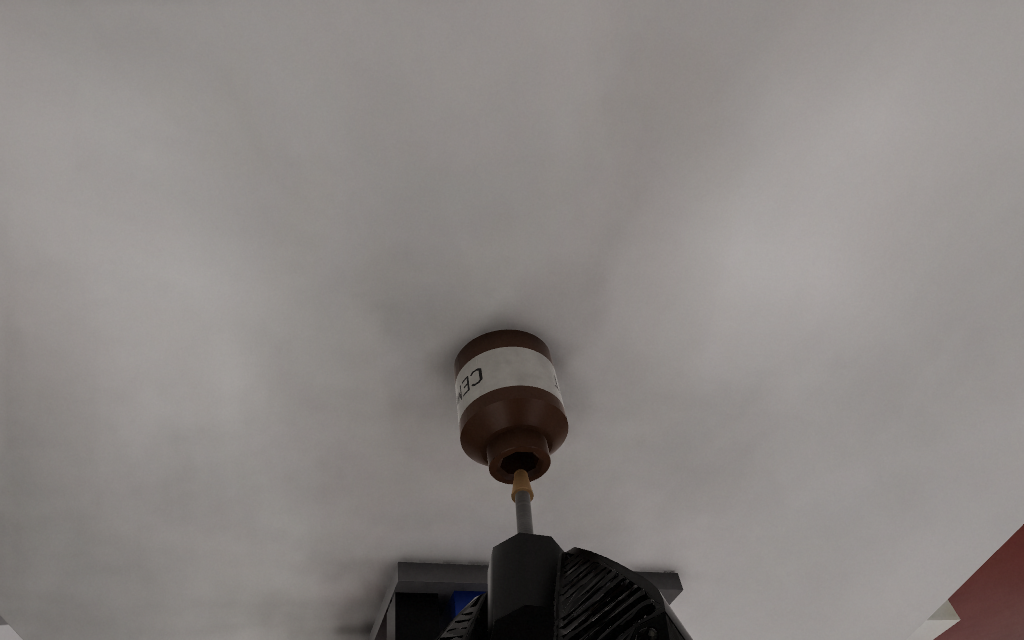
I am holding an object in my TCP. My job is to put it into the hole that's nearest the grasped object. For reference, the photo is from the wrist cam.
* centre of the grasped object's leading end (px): (520, 471)
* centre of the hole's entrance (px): (520, 466)
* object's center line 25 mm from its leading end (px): (524, 520)
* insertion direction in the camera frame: [-0.13, -0.66, 0.74]
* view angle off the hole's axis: 54.2 degrees
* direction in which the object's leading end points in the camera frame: [-0.04, -0.40, 0.91]
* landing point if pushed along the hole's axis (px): (519, 465)
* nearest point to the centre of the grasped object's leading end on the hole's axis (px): (521, 472)
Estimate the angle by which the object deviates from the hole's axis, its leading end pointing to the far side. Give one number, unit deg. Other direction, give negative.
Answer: +18.2
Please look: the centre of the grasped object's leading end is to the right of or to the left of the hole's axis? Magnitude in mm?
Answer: 0 mm
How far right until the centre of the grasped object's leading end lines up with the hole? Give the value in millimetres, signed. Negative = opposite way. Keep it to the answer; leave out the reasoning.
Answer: 0
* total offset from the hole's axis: 0 mm
